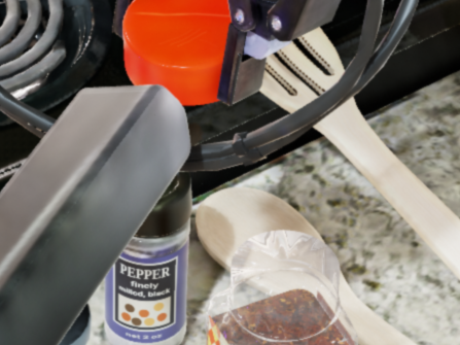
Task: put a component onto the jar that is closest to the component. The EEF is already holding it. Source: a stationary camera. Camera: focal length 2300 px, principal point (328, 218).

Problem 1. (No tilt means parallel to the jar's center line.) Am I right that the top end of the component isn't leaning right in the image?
Yes
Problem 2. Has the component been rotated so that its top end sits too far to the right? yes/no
no
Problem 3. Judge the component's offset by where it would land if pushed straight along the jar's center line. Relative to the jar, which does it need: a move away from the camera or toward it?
away
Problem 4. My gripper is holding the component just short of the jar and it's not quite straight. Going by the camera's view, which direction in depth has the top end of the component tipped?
Toward the camera
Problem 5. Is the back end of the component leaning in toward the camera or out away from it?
toward
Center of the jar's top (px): (285, 268)
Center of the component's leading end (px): (192, 59)
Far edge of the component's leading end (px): (195, 13)
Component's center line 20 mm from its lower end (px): (190, 24)
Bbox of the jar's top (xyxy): [231, 230, 340, 307]
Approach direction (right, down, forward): [-0.07, 0.73, 0.68]
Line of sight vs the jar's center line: 46 degrees
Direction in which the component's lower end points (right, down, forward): [0.00, 0.67, 0.74]
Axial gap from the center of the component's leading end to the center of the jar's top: 127 mm
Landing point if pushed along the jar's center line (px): (184, 276)
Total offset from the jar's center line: 47 mm
